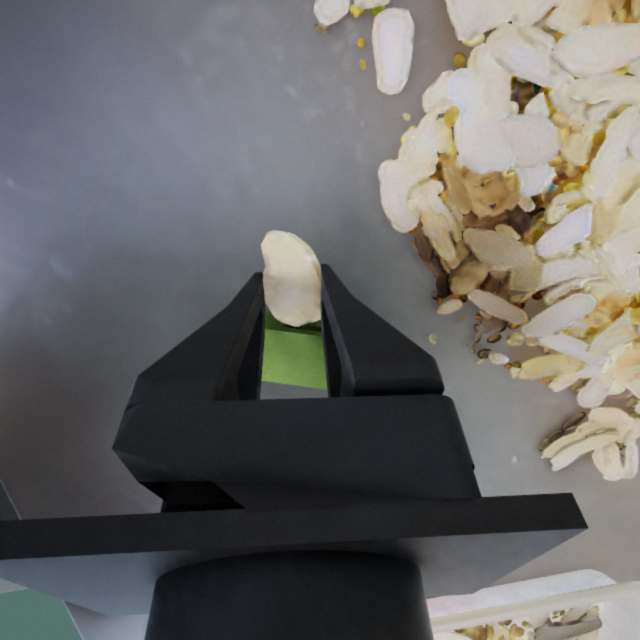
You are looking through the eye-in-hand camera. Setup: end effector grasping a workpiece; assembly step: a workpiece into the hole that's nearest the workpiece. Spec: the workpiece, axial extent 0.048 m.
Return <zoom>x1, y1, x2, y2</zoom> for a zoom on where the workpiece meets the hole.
<zoom>250, 200, 420, 370</zoom>
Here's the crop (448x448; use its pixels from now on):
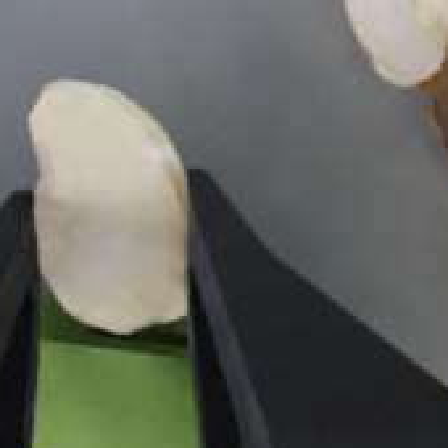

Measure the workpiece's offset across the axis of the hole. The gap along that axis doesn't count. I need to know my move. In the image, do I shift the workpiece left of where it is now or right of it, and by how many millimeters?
Right of it, 5.8 mm

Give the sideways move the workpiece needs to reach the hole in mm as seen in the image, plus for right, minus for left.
+5.8 mm

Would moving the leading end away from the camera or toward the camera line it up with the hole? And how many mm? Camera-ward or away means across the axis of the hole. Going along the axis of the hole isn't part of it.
Away, 0.9 mm

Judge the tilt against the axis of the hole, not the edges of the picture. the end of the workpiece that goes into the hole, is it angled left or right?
right

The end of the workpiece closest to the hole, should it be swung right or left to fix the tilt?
It should be swung left.

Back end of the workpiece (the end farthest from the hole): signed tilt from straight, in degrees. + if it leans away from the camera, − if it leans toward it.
-6°

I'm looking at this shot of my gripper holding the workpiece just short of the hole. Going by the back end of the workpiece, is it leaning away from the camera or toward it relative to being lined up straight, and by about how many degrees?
Toward the camera, 6°
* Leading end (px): (132, 330)
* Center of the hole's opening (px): (167, 338)
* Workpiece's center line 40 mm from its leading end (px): (92, 128)
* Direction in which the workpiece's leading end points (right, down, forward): [0.10, 0.70, 0.70]
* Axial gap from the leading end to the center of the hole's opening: 2.0 mm
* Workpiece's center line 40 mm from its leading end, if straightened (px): (141, 111)
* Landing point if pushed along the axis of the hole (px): (131, 340)
